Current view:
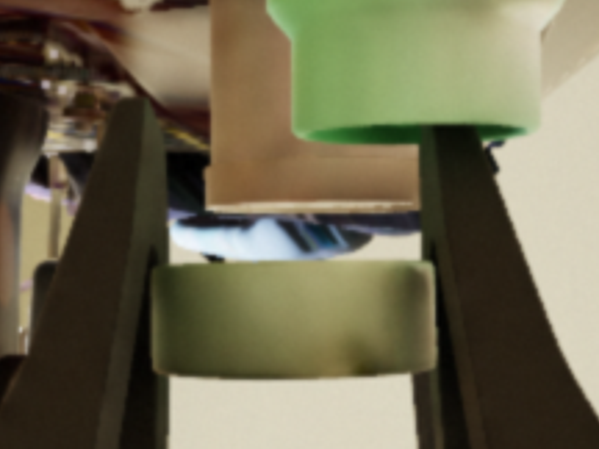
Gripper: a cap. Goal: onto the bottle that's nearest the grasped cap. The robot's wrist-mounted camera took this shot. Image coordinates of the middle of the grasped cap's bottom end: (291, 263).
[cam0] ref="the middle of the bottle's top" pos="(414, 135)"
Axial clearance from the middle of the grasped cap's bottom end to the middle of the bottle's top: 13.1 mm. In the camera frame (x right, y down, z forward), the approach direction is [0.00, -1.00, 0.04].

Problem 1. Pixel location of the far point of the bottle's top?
(408, 145)

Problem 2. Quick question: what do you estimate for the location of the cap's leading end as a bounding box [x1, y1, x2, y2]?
[151, 258, 433, 267]

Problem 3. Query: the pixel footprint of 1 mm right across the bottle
9.9

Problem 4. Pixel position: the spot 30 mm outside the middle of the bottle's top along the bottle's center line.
(417, 432)

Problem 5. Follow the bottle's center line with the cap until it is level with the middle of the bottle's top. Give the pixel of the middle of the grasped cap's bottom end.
(291, 139)

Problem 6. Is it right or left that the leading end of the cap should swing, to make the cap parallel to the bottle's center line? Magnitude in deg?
Right, 1°

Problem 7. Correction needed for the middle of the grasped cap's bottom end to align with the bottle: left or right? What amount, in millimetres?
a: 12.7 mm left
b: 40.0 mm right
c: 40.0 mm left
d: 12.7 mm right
d

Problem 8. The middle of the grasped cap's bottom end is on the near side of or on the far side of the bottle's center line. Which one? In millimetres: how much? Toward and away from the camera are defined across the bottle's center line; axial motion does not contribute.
Can't tell exactly from this view: somewhere between 0.0 mm and 11.0 mm to the far side. I'd look again from closer, or from another side.

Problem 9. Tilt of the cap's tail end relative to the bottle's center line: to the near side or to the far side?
Near side

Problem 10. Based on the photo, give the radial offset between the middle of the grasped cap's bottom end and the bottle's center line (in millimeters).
13.1 mm
